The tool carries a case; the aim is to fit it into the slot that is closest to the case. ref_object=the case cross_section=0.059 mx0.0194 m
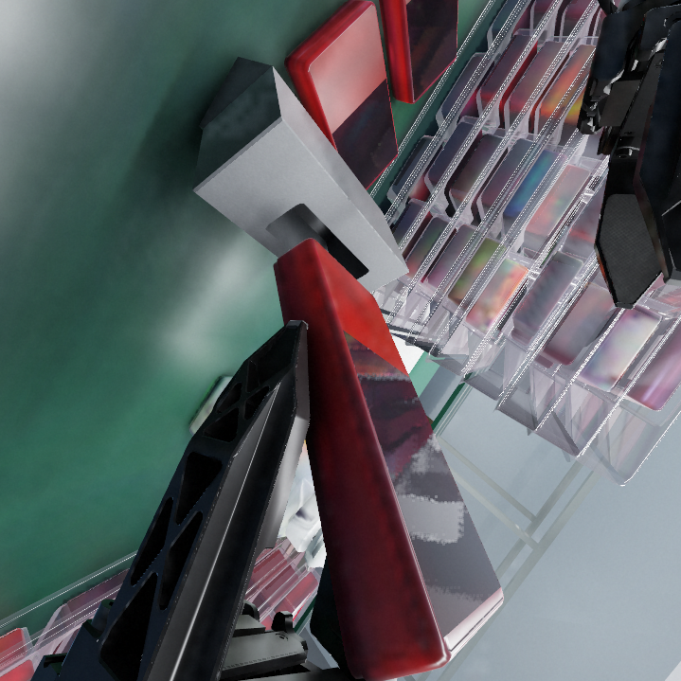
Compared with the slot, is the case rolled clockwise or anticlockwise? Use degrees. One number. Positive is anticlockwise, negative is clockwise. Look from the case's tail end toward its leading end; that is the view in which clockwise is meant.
-1
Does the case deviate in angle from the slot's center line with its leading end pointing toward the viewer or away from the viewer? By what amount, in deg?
0°
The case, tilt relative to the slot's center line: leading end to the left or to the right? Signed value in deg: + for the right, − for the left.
-4
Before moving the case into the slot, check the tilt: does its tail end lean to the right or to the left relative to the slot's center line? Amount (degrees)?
right, 4°
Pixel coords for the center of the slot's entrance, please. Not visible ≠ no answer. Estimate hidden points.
[322, 251]
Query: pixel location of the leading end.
[328, 279]
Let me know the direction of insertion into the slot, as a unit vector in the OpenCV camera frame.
[-0.16, -0.72, 0.67]
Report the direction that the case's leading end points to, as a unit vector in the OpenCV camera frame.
[-0.23, -0.70, 0.67]
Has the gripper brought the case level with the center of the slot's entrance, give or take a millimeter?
no
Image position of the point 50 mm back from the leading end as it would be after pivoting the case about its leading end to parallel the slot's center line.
[352, 383]
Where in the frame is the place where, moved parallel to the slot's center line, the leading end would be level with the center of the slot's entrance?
[322, 252]
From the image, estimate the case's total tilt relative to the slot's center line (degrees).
4°
